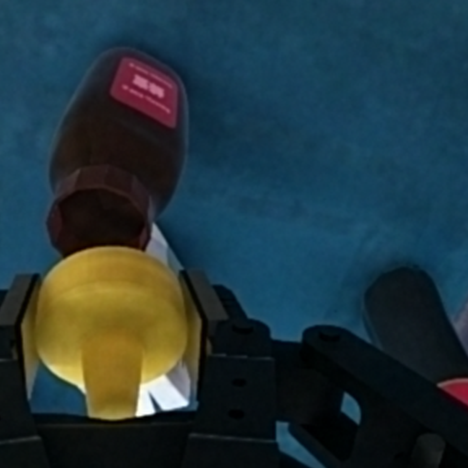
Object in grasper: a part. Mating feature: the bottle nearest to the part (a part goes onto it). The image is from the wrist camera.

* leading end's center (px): (110, 303)
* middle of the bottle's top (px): (98, 230)
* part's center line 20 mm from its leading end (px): (111, 355)
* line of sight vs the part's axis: 42 degrees
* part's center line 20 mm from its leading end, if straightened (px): (100, 353)
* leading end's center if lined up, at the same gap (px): (82, 291)
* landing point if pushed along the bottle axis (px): (122, 241)
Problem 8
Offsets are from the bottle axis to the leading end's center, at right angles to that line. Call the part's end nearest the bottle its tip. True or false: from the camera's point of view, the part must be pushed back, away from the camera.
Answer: False
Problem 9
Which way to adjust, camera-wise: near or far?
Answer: Near.
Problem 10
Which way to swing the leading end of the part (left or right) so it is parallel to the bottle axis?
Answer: right
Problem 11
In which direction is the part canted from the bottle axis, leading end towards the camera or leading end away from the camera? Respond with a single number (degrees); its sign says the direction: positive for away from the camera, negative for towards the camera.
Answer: 0
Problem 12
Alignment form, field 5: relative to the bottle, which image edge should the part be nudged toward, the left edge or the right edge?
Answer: Left edge
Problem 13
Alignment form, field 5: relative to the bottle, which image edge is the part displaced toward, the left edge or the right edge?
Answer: Right edge
